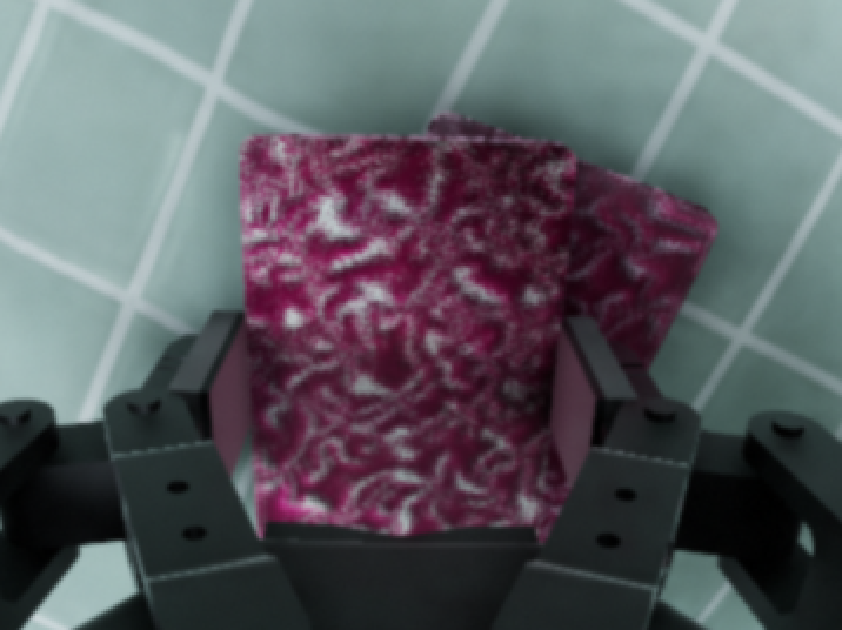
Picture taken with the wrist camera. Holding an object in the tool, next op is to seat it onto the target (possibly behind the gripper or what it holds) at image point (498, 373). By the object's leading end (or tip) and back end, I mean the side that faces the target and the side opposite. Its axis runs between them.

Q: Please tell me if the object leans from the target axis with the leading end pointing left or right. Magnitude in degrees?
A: right, 1 degree
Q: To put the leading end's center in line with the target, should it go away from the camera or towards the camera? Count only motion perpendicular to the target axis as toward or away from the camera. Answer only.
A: away
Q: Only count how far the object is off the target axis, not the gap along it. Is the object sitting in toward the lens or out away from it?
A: in
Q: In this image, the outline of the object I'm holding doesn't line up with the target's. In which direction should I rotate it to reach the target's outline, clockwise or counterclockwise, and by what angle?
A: Clockwise, 19°.
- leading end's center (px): (401, 367)
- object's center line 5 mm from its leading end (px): (401, 378)
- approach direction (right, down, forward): [-0.01, -0.27, 0.96]
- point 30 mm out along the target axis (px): (521, 452)
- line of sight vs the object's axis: 25 degrees
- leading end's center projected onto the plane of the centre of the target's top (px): (400, 360)
